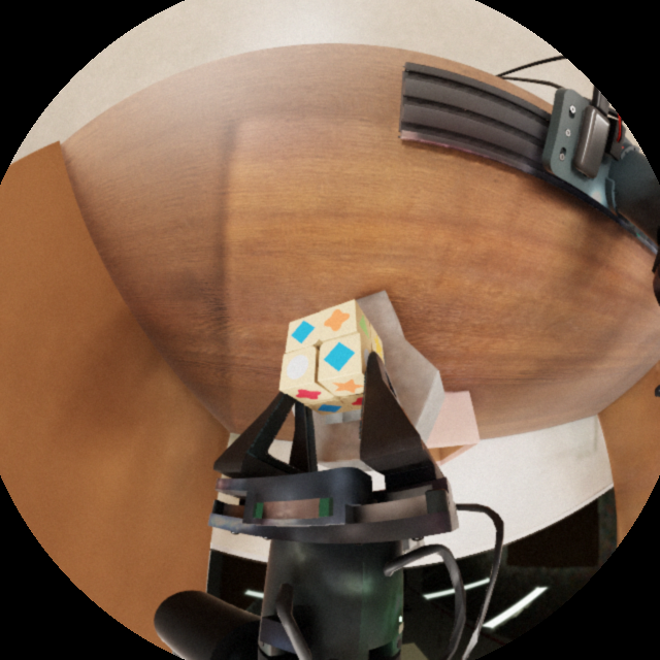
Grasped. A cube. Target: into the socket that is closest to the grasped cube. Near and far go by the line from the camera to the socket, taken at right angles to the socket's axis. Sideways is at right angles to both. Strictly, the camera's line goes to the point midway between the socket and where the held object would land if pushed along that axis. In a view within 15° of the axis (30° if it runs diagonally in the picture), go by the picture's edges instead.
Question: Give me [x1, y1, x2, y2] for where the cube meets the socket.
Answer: [280, 280, 450, 450]
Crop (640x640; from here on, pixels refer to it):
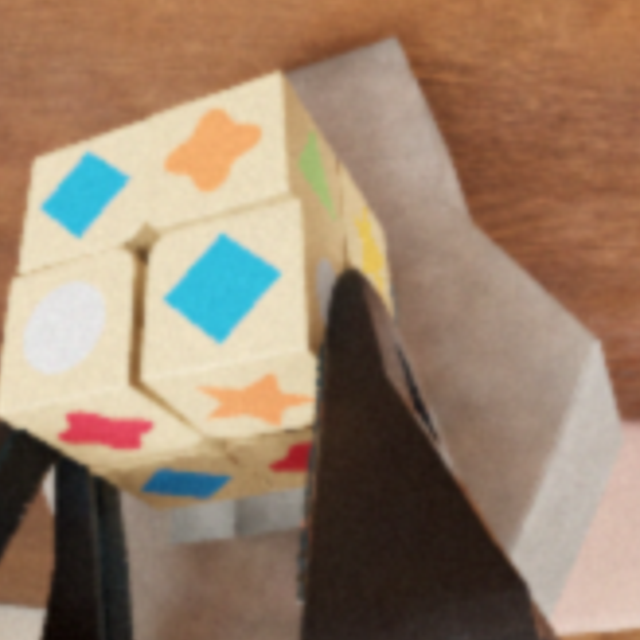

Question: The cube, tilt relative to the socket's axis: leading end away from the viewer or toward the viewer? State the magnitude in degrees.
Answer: 4.3 deg away

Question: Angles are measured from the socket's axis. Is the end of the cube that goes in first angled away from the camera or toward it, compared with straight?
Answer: away

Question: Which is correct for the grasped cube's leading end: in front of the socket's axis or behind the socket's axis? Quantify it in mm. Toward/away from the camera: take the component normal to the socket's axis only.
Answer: 5 mm in front

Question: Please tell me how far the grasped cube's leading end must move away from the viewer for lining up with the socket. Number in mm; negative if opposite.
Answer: 5

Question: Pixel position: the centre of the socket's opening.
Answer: [285, 412]

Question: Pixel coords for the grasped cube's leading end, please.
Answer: [273, 370]

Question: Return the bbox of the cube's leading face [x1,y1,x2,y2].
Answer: [157, 229, 411, 511]

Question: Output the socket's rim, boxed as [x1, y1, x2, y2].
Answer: [167, 281, 411, 545]

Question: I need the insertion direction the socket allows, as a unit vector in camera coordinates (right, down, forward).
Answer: [0.47, 0.61, 0.64]

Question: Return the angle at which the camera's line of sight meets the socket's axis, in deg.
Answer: 36.0

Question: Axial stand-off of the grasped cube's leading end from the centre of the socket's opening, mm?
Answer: 20 mm

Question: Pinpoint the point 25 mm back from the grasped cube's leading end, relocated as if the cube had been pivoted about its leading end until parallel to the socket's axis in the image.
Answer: [214, 301]

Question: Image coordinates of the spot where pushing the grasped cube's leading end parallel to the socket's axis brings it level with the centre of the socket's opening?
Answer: [312, 415]
